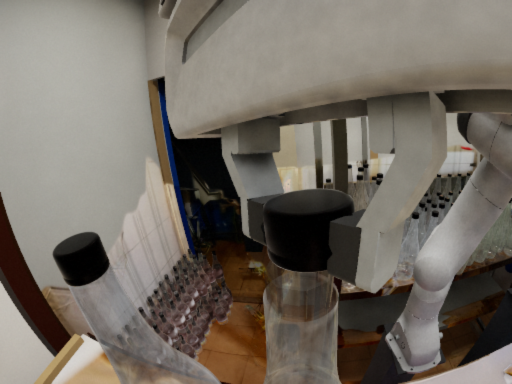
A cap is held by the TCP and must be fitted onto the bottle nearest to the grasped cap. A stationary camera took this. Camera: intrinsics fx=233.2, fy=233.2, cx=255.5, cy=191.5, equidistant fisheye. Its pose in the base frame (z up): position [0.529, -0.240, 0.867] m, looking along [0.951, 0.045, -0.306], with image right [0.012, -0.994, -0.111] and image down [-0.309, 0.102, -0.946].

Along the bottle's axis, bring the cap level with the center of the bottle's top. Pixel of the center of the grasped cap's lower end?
(311, 258)

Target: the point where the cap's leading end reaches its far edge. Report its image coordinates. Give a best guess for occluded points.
(310, 230)

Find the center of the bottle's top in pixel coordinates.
(300, 267)

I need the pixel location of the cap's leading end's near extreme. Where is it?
(312, 273)

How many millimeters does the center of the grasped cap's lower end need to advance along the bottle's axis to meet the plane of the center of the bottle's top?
4.5 mm

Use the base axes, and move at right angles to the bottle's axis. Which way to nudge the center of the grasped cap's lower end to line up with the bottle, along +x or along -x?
-x

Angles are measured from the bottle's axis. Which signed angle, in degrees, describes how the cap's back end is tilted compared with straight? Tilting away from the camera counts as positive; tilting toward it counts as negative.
+4°

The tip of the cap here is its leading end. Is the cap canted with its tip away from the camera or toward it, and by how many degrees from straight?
Tip toward the camera, 4°

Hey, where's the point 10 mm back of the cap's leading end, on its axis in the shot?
(309, 221)

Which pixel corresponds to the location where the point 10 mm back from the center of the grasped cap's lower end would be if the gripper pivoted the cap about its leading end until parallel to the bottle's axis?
(310, 222)

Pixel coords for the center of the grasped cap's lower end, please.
(311, 248)

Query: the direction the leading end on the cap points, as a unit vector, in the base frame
[-0.07, -0.03, -1.00]

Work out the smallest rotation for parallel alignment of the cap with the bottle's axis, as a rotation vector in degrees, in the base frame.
[2, -4, 0]

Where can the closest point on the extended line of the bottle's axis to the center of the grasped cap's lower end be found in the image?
(299, 256)

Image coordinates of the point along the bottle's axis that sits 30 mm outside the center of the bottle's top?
(296, 181)

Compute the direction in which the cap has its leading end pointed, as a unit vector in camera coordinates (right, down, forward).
[0.14, 0.96, 0.24]

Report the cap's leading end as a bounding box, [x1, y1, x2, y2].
[268, 230, 354, 273]

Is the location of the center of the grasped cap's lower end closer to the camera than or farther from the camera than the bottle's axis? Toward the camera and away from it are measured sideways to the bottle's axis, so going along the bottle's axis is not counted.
farther
